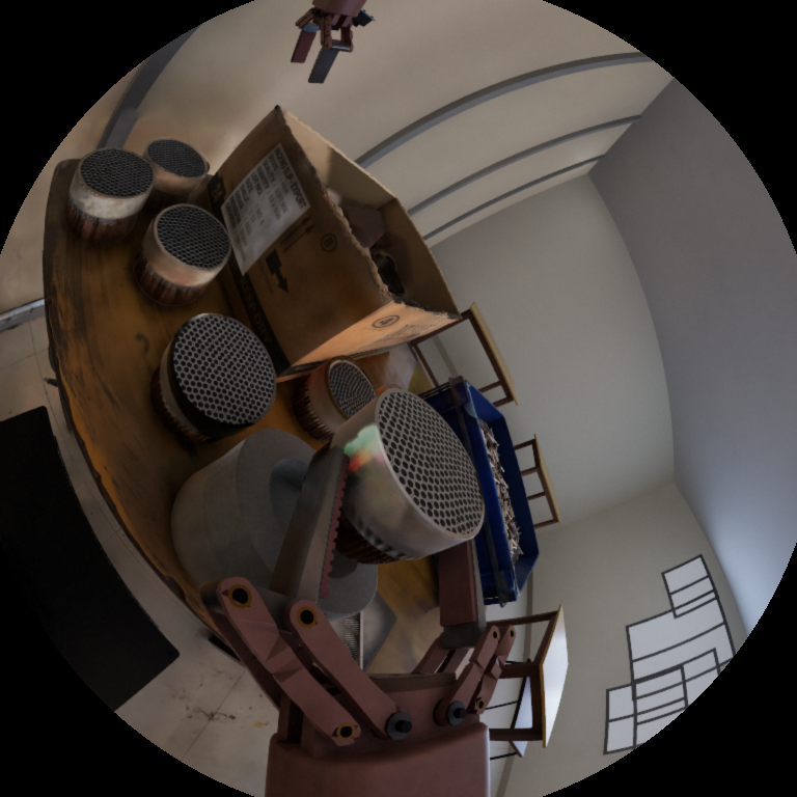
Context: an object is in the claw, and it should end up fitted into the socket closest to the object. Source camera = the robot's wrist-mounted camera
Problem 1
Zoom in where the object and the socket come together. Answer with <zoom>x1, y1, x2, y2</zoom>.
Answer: <zoom>200, 360, 460, 620</zoom>
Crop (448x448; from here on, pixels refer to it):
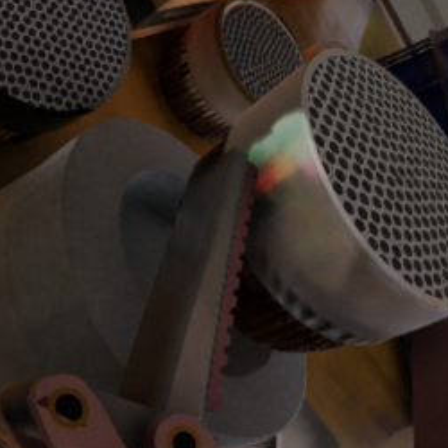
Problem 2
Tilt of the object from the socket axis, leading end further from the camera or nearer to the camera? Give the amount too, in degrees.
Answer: further, 20°
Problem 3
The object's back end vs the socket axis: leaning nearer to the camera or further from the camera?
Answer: nearer
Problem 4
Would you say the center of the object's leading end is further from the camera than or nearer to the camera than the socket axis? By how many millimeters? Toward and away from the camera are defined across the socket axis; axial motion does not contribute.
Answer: nearer, 0.9 mm
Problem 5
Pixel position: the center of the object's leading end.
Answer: [274, 245]
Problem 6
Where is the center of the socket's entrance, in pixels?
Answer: [205, 269]
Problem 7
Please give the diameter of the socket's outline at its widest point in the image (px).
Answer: 231 px
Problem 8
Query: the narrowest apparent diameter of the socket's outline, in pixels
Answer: 116 px
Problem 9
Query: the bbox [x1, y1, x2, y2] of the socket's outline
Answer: [119, 169, 274, 377]
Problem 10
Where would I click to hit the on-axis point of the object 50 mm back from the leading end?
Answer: [390, 178]
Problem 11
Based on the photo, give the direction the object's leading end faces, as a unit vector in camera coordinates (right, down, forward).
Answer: [-0.72, 0.56, 0.41]
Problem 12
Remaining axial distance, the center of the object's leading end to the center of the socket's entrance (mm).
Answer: 28.4 mm
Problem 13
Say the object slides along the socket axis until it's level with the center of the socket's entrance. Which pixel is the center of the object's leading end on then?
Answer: [210, 280]
